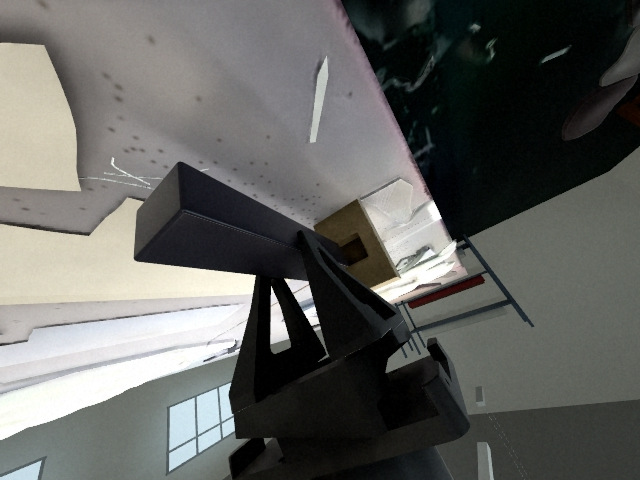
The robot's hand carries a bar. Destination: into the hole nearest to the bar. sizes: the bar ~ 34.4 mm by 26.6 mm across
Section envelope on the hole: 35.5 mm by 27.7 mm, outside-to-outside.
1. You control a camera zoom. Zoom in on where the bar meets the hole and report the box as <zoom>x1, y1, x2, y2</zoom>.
<zoom>190, 170, 400, 380</zoom>
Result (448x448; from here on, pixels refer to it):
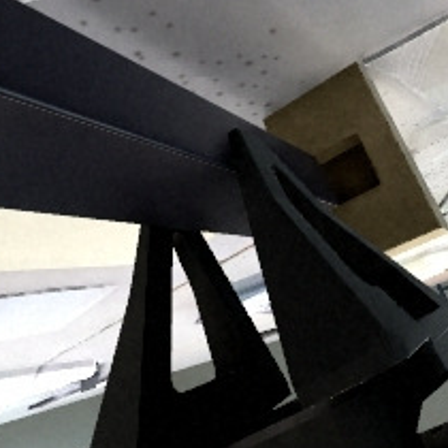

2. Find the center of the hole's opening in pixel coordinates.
(335, 175)

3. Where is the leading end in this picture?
(298, 198)

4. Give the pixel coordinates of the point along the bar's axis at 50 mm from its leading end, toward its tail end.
(235, 179)

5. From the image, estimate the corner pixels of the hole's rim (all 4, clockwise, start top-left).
(294, 166), (357, 131), (381, 184), (313, 218)

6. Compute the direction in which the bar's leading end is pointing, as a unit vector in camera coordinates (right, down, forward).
[0.50, 0.24, 0.83]

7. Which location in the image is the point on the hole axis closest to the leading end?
(330, 172)

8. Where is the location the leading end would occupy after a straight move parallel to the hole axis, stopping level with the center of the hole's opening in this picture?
(303, 200)

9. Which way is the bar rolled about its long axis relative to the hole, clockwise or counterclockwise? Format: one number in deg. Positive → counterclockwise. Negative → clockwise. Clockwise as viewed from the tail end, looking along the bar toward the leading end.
4.3

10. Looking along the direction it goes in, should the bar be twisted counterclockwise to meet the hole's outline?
No.

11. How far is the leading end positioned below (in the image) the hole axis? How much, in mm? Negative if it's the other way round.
17

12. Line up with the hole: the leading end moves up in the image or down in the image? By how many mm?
up, 17 mm

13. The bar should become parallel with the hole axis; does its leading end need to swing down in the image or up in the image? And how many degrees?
down, 0.1°

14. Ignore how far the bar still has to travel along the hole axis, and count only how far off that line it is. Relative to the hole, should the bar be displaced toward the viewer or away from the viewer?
Toward the viewer

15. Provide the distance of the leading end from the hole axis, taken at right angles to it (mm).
20 mm
